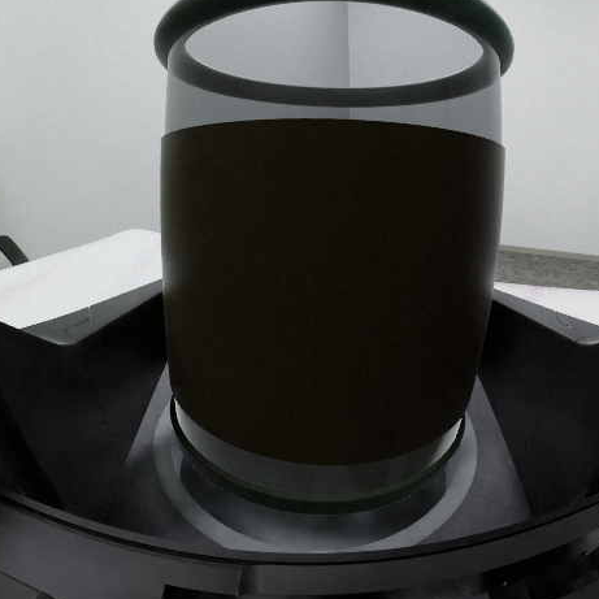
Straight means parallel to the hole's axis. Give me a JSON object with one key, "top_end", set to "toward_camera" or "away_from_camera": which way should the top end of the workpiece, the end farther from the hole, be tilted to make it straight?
{"top_end": "toward_camera"}
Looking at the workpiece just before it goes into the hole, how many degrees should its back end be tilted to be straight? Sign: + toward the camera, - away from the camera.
+8°
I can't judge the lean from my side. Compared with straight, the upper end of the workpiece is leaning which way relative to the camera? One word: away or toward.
away
